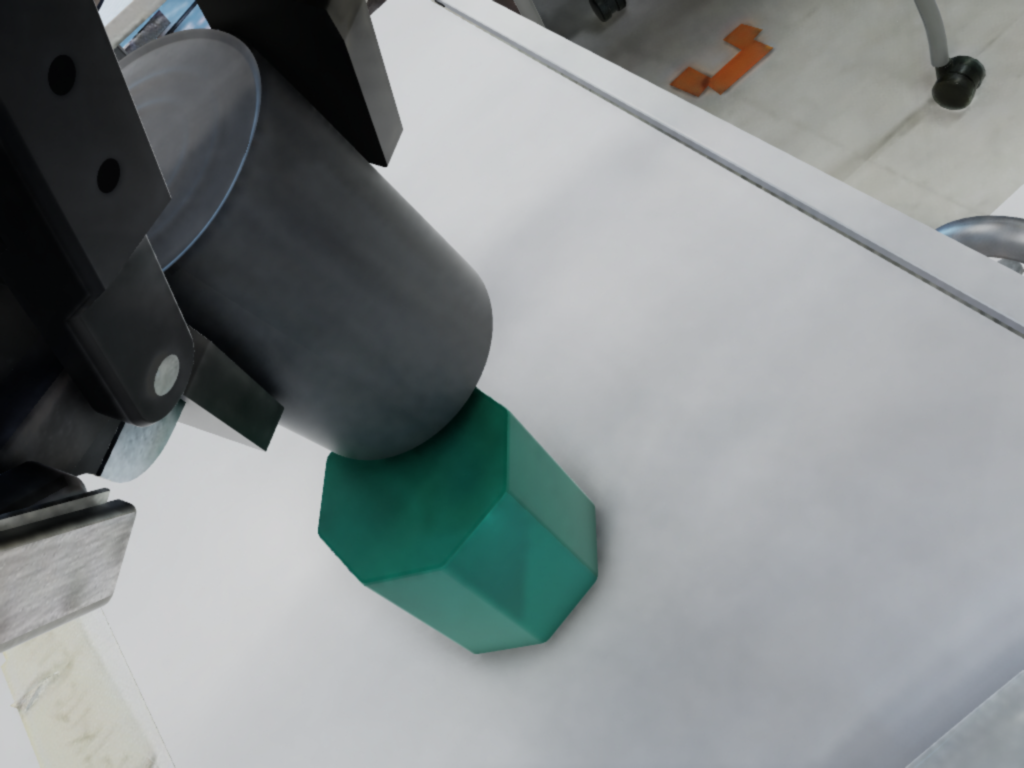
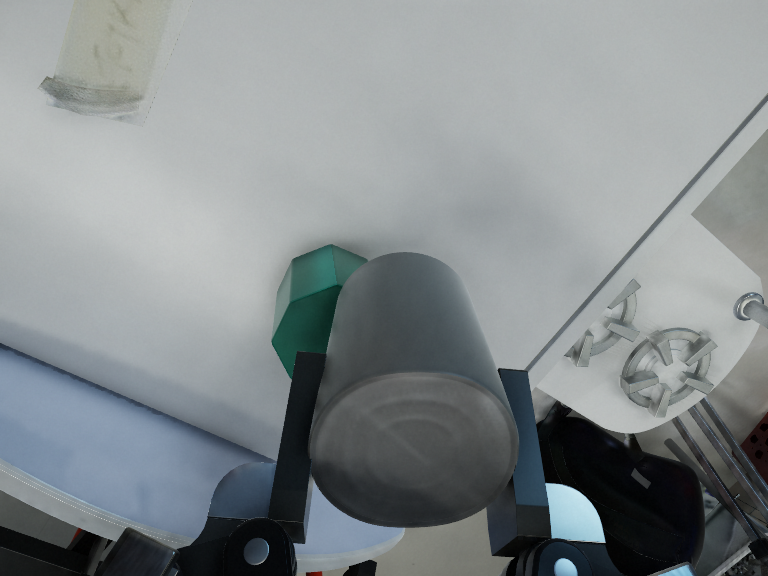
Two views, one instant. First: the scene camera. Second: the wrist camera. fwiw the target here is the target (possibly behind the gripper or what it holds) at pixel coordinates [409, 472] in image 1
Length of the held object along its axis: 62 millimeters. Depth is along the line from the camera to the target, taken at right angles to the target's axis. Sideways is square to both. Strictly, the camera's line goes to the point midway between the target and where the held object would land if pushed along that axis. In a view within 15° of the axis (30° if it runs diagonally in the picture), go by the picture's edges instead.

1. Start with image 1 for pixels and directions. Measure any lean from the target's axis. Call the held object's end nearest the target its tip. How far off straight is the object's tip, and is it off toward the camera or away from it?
6°, away from the camera
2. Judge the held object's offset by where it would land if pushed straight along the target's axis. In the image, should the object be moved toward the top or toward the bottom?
Bottom
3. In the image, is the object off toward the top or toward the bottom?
Top
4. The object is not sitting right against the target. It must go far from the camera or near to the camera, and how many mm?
Near to the camera, by 20.0 mm.
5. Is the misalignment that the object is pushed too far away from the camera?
Yes
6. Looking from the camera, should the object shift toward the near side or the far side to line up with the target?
Near side
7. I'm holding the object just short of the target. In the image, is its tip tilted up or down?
Up
